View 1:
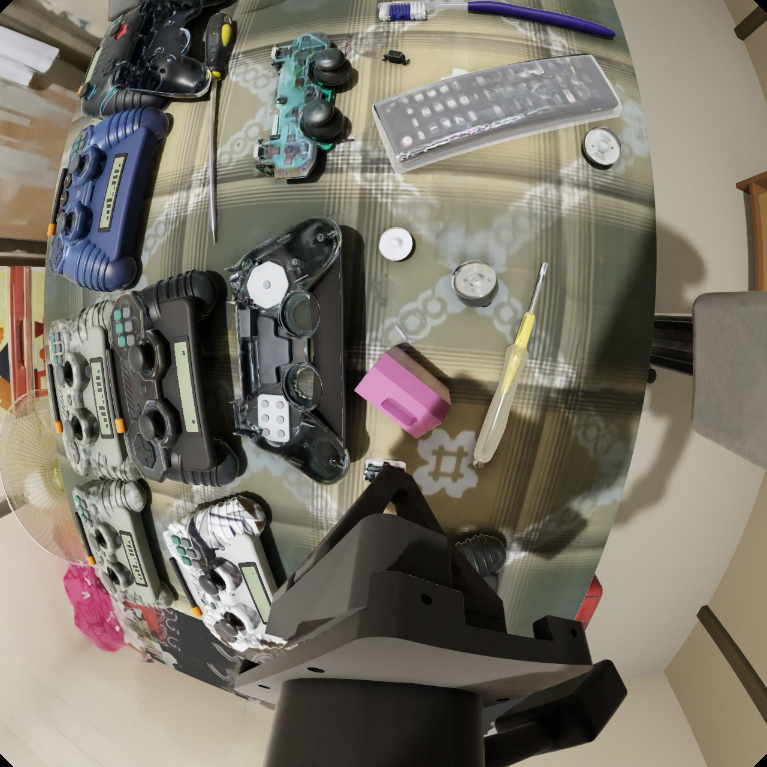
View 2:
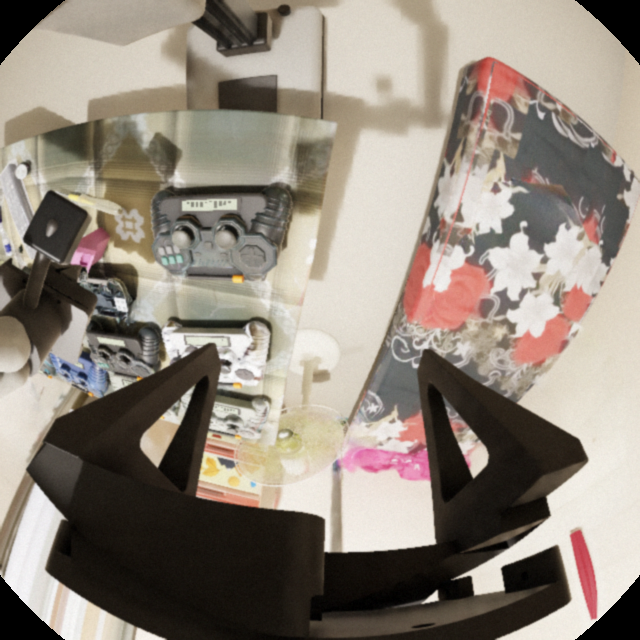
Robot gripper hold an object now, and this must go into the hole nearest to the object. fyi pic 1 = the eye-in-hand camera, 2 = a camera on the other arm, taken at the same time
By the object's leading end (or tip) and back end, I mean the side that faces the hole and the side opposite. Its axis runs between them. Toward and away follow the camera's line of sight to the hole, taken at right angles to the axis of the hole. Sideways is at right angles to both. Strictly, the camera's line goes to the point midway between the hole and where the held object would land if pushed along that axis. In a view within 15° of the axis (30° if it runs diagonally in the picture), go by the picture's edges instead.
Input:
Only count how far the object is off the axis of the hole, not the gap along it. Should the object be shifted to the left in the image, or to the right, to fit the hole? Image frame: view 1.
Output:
It should be shifted to the left.
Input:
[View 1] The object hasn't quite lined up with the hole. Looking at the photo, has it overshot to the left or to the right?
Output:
It has overshot to the right.
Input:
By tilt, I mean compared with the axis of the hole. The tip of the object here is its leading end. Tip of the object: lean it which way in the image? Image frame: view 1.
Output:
Right
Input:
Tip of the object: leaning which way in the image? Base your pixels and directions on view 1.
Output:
Left
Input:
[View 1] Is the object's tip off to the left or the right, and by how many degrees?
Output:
The left, 23.0°
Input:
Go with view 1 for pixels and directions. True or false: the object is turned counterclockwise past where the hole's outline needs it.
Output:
True
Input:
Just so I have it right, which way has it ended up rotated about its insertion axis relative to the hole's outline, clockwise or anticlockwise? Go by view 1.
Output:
Anticlockwise
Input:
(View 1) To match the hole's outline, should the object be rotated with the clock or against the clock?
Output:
with
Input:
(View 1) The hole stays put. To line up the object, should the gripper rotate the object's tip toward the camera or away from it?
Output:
Rotate the tip 14.7° toward the camera.
